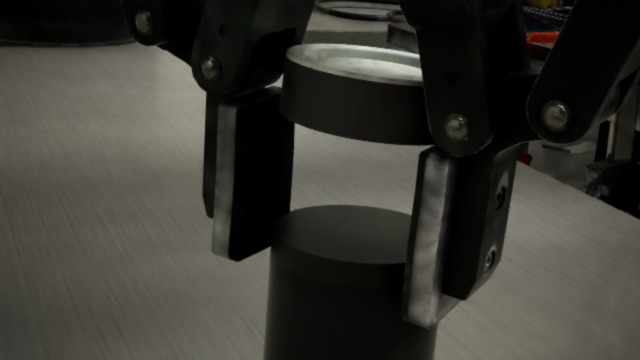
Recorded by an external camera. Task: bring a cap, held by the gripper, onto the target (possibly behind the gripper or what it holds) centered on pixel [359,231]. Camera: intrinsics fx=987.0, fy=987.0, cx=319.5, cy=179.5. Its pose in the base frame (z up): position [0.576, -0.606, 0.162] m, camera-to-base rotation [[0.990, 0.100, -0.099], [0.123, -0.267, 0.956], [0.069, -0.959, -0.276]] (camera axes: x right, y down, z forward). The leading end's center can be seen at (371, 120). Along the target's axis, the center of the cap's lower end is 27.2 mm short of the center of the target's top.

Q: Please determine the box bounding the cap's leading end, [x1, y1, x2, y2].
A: [279, 98, 463, 145]

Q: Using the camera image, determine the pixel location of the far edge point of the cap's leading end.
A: (373, 102)

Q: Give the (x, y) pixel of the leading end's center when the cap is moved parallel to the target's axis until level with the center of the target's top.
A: (361, 238)

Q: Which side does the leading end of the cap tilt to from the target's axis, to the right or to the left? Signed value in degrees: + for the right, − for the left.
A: -3

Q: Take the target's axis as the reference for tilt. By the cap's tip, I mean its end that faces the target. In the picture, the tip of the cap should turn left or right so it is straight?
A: right

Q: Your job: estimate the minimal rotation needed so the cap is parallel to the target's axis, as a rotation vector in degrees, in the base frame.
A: [0, -3, 0]

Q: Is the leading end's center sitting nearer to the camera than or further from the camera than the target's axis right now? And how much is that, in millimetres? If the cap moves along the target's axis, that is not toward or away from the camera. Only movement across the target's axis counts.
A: 4.5 mm nearer

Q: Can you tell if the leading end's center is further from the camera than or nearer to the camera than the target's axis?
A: Nearer

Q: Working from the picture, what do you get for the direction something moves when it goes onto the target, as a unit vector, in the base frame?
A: [0.00, 0.00, -1.00]
